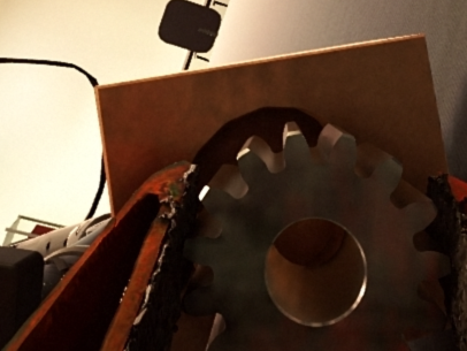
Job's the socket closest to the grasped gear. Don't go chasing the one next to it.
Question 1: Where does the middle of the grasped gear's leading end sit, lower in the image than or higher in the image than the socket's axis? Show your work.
Leading end at (306, 226), socket at (278, 205)
Gap along the axis ≈ 7.9 mm
Pushed straight in, it lands at (296, 215)
Its miss has a component of 11.0 px down in the image
Scale that way ≈ 4.72 px/mm
Offset = 11.0 / 4.72 = 2.3 mm
Answer: Lower
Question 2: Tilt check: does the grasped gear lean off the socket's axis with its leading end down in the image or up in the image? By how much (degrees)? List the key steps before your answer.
Leading end at (306, 226)
20 mm back along its center line: (313, 259)
If it were straight, that would be at (342, 263)
The difference has a component of 5.3 px up in the image
At about 6.35 px/mm, that's 5.3 / 6.35 = 0.8 mm
Its tail end leans asin(0.8 / 20) = 2° that way, so its leading end points down in the image
Answer: 2 degrees down
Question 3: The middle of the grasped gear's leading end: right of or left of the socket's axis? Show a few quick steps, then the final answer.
Leading end at (306, 226), socket at (278, 205)
Gap along the axis ≈ 7.9 mm
Pushed straight in, it lands at (296, 215)
Its miss has a component of 17.5 px right
Scale that way ≈ 4.42 px/mm
Offset = 17.5 / 4.42 = 4.0 mm
Answer: Right
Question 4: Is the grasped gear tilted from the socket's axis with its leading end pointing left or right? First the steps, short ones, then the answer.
Leading end at (306, 226)
20 mm back along its center line: (313, 259)
If it were straight, that would be at (342, 263)
The difference has a component of 28.0 px left
At about 5.79 px/mm, that's 28.0 / 5.79 = 4.8 mm
Its tail end leans asin(4.8 / 20) = 14° that way, so its leading end points right
Answer: Right
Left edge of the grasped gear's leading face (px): (203, 226)
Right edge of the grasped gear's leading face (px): (410, 225)
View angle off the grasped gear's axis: 15 degrees
